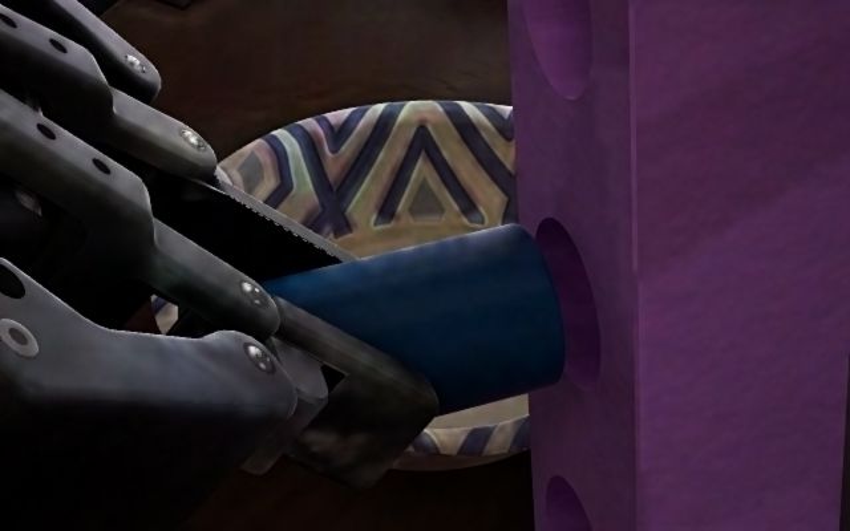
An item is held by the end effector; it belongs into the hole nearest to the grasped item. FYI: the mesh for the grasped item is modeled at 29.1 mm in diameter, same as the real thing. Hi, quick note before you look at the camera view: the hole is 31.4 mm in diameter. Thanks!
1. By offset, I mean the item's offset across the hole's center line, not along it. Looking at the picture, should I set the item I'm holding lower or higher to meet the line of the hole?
lower
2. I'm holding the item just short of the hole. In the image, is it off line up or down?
up
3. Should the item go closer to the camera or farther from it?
Farther
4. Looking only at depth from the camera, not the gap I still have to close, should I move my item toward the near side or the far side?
Toward the far side.
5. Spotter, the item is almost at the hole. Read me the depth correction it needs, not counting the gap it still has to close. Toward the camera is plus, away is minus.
-4.6 mm
